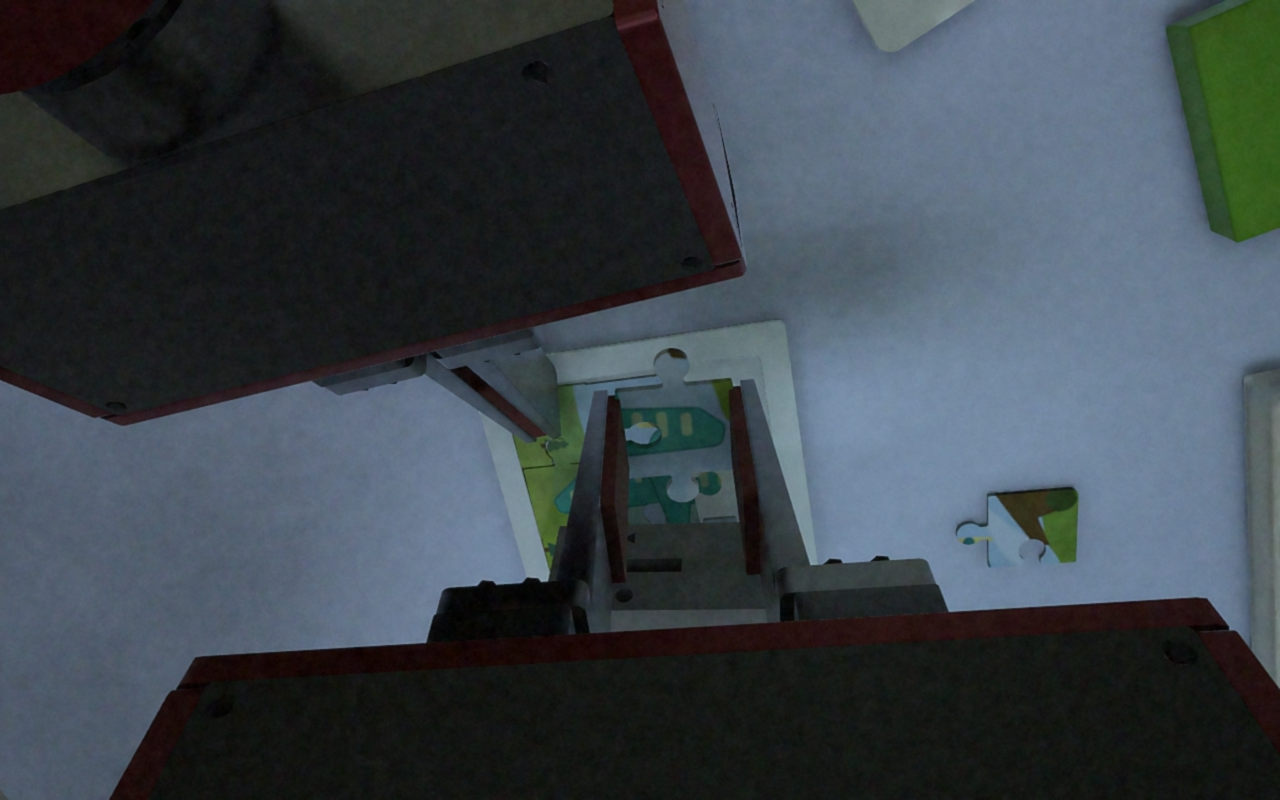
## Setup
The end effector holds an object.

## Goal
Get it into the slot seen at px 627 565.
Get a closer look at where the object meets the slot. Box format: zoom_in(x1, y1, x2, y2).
zoom_in(460, 270, 840, 650)
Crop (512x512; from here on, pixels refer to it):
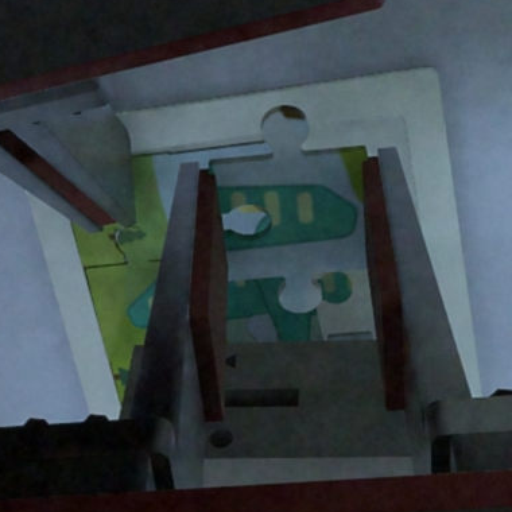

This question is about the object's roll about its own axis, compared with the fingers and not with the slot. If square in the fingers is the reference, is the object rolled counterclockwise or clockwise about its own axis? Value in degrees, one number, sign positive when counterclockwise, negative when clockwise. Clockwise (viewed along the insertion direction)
+1

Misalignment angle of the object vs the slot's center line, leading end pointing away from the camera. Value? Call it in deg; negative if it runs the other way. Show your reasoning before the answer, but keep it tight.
If it were straight, the object would be seen about 46° from end-on
It's seen about 45° from end-on
Its tail end leans 46 - 45 = 1° closer to the camera, so its leading end points farther from the camera
Answer: +1

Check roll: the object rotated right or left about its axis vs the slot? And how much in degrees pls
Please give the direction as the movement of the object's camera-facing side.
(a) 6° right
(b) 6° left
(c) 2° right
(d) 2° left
a

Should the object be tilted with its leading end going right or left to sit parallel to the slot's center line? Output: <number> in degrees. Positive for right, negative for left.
+1

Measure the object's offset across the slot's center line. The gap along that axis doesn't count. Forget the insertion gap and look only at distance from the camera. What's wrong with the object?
Too close to the camera.

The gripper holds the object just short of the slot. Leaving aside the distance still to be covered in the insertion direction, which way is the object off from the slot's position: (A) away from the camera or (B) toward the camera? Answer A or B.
B

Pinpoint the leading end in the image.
(301, 309)

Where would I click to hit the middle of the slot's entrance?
(225, 398)

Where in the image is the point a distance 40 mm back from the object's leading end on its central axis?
(286, 149)

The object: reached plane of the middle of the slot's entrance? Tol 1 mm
no

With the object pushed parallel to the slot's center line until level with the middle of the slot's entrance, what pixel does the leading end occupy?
(312, 397)
